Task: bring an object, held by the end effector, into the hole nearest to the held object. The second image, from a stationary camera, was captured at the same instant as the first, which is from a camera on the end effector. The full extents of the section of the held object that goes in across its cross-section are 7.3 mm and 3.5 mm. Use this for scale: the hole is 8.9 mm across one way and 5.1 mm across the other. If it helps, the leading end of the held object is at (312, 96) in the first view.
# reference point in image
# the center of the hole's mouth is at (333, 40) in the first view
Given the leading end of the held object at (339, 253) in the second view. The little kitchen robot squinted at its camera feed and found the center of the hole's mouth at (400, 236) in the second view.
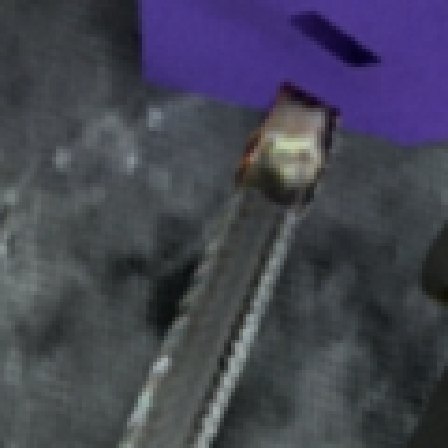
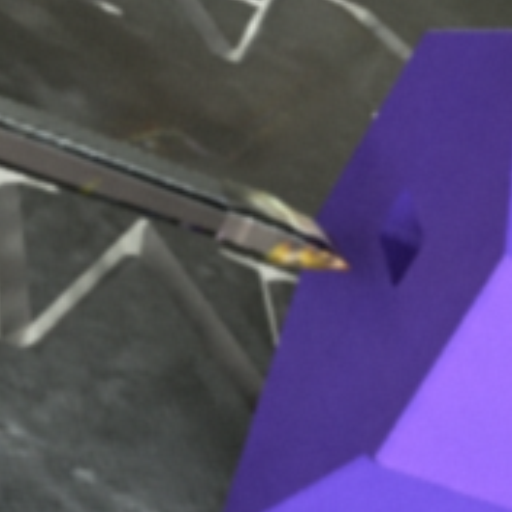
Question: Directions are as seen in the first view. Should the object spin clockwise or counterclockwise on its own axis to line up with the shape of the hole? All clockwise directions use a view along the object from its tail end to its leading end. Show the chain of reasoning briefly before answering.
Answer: Across its leading end, its midline runs from (283, 79) to (342, 113)
Matched to the hole, that would run from (286, 78) to (338, 114)
So it's rolled about 10° counterclockwise
Final answer: clockwise
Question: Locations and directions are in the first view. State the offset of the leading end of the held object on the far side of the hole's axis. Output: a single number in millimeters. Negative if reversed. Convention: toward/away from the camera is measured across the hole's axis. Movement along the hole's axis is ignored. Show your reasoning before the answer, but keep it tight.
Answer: The first view: leading end at (312, 96), hole at (333, 40)
The second view: leading end at (339, 253), hole at (400, 236)
Let g be the gap along the axis, d the offset away from the first view's camera, and s the offset to the right in the first view
s ≈ 0.4 mm
In the first view it looks 5.5 mm out along the axis: 0.92 g + 0.39 d = 5.5
In the second view it looks 3.0 mm across the axis (down is positive): 1.0 d - 0.05 s = 3.0
Solving: g = 4.7 mm, d = 3.0 mm
Final answer: 3.0
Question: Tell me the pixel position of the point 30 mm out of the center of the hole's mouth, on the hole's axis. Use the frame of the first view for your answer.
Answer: (205, 330)
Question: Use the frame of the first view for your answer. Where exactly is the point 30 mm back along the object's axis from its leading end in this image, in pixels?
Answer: (188, 389)
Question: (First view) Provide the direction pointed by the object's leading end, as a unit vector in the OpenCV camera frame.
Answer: [0.39, -0.90, 0.21]
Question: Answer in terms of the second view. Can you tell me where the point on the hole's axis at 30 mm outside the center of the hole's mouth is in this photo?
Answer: (61, 106)
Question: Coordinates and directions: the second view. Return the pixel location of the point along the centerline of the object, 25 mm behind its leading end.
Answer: (53, 149)
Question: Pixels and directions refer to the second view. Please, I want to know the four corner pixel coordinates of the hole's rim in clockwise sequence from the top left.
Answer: (407, 182), (425, 240), (394, 290), (377, 231)
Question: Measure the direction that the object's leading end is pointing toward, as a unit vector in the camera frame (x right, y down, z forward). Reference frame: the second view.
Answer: [0.88, 0.27, 0.38]
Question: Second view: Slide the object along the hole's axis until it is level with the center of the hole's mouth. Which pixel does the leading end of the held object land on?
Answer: (389, 272)
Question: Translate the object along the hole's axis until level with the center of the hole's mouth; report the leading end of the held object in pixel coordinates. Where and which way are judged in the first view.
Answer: (331, 53)
